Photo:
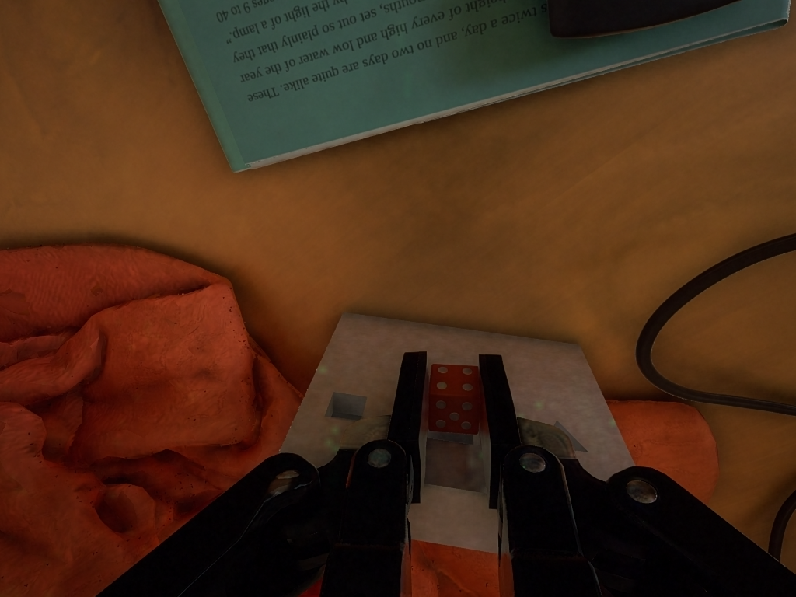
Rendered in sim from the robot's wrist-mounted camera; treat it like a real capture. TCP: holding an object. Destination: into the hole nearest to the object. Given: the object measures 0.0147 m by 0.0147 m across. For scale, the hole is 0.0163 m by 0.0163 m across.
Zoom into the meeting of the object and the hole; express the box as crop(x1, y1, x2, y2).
crop(400, 340, 530, 470)
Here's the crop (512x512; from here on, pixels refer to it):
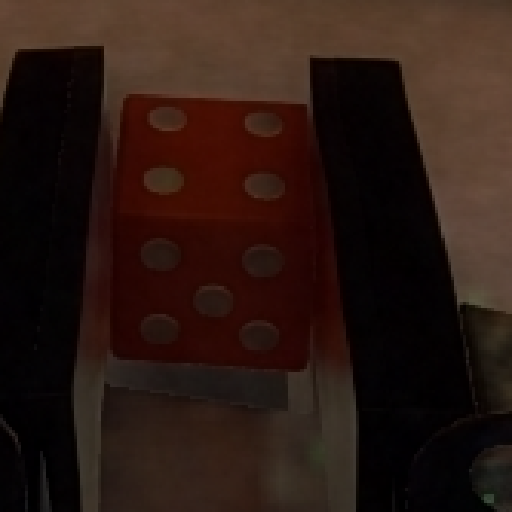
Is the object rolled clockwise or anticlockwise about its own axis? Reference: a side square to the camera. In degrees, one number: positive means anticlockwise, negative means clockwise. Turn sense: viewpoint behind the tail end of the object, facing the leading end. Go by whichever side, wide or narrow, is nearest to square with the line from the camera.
0
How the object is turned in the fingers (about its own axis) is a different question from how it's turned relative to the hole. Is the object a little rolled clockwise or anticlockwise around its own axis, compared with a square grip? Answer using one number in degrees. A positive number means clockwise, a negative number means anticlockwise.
2
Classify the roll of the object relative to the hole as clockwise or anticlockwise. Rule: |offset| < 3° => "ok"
ok
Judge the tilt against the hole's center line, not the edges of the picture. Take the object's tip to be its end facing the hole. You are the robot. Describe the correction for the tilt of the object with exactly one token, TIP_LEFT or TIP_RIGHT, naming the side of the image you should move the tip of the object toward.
TIP_LEFT
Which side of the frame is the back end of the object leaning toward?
Left
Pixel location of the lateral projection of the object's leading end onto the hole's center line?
(215,287)
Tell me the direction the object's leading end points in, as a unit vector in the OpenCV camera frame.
[0.04, 0.88, 0.47]
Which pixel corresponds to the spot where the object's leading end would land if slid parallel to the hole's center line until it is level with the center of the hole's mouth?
(202,337)
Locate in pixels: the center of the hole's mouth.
(207,323)
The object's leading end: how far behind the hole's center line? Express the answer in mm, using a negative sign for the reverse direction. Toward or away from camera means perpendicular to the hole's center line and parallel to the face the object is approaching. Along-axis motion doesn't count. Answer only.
-1.7
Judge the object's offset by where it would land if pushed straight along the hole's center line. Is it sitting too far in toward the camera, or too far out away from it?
Too far in toward the camera
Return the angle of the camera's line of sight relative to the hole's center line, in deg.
47°
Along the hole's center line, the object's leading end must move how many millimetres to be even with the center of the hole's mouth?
4.0 mm
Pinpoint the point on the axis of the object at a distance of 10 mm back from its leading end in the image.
(213,202)
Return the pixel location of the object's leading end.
(210,301)
